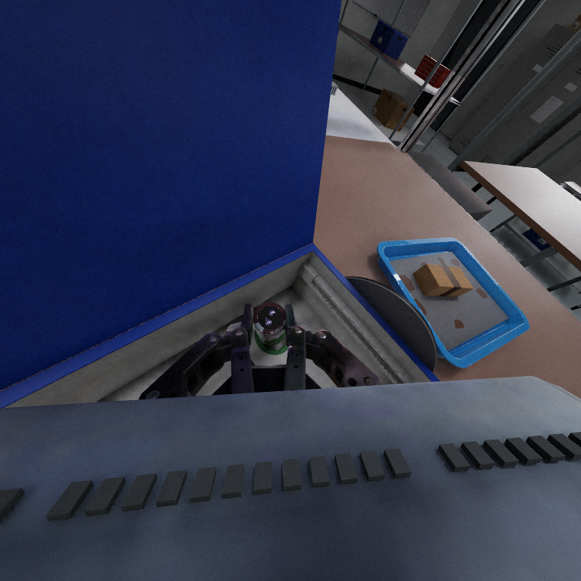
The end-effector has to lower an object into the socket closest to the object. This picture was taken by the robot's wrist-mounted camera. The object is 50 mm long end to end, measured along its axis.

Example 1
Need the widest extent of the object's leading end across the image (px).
28
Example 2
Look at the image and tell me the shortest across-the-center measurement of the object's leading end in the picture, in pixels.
27
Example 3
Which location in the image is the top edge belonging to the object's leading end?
(272, 319)
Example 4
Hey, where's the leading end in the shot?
(271, 332)
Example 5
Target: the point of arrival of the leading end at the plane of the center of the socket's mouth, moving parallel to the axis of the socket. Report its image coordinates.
(270, 333)
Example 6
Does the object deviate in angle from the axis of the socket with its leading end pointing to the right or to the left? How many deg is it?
15.3° right
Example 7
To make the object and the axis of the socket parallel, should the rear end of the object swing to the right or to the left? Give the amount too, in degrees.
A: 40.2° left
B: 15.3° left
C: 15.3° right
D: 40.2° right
C
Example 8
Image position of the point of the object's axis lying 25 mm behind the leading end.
(270, 324)
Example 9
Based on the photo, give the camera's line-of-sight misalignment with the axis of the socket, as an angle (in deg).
23.1
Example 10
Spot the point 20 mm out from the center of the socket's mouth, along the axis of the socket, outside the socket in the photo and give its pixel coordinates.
(278, 329)
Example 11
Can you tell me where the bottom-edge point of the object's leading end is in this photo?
(270, 346)
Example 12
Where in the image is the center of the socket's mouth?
(274, 335)
